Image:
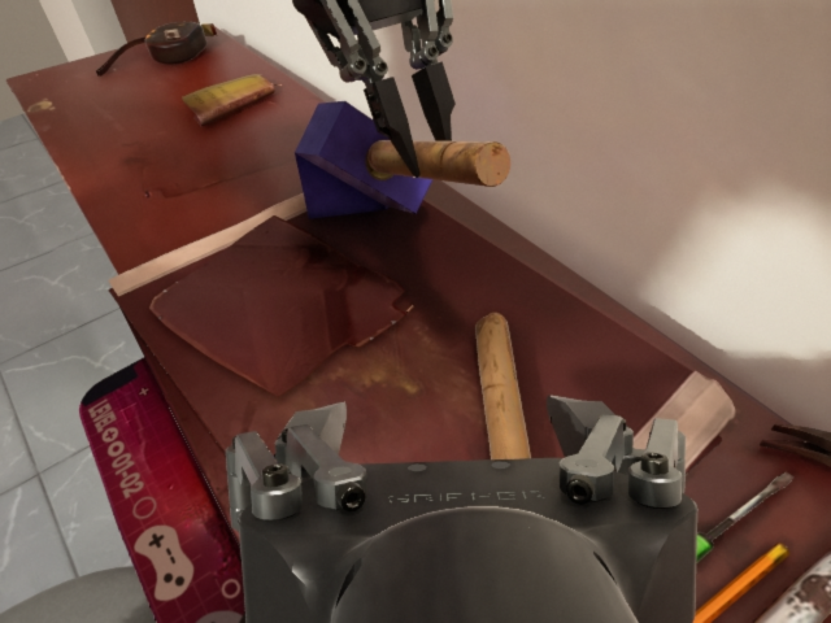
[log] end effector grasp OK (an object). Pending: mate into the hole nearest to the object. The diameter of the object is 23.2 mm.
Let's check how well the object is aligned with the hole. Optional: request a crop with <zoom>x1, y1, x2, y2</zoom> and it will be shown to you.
<zoom>330, 90, 460, 220</zoom>
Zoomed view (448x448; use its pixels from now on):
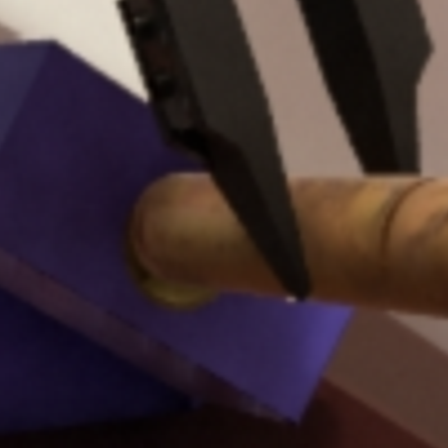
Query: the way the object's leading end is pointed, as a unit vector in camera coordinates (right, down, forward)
[-0.47, -0.26, 0.84]
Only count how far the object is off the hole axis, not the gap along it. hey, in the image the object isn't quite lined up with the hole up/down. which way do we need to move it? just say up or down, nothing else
down
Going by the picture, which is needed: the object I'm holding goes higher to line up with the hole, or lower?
lower
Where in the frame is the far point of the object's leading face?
(228, 235)
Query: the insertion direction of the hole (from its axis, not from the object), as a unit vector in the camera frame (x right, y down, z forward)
[-0.48, -0.27, 0.84]
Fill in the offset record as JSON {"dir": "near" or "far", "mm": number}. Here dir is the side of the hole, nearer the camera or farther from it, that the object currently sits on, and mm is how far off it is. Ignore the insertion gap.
{"dir": "near", "mm": 8.4}
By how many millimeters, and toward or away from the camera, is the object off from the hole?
8.4 mm toward the camera.
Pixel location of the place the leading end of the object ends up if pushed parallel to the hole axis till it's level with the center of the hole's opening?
(148, 226)
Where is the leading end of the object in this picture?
(179, 229)
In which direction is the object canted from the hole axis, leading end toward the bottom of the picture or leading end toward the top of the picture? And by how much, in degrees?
Down, 1°
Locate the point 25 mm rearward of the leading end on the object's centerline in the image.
(232, 233)
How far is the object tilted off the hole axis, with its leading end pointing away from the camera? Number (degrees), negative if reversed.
0
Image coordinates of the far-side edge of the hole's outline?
(231, 251)
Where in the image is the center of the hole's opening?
(181, 245)
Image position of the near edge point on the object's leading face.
(129, 224)
